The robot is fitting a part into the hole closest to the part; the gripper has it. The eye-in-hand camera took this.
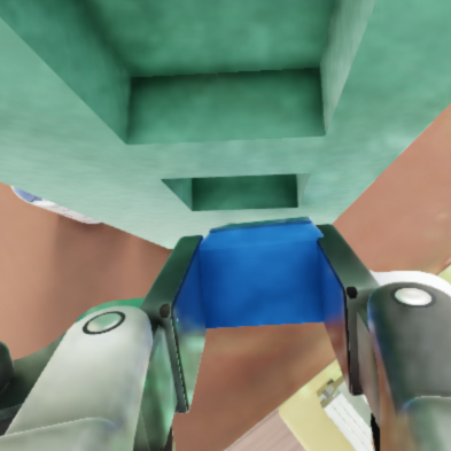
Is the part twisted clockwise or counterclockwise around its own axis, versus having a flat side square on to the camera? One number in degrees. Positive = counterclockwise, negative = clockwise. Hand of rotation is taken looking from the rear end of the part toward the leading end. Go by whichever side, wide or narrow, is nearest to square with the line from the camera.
7
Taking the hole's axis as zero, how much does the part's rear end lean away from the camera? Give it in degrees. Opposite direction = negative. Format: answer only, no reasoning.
13
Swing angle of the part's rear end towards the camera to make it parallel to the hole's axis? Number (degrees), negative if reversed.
13
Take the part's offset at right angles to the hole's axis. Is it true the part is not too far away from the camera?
Yes
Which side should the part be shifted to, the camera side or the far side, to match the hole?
The far side, 2.1 mm.
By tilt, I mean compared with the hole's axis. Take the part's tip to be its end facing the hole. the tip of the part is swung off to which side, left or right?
left
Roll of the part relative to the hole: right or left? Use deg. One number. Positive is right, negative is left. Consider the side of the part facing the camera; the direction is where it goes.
-6
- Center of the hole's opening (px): [240, 195]
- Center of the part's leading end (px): [263, 222]
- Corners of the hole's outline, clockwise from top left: [160, 179], [311, 173], [298, 207], [192, 211]
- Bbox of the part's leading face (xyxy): [203, 215, 314, 230]
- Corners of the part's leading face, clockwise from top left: [203, 230], [226, 224], [311, 215], [314, 219]
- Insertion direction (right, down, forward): [-0.02, -0.97, 0.23]
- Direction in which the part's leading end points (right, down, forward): [-0.10, -0.99, 0.01]
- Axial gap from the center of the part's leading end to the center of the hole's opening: 8.5 mm
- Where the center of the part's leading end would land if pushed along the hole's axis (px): [262, 193]
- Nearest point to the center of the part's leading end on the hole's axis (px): [241, 224]
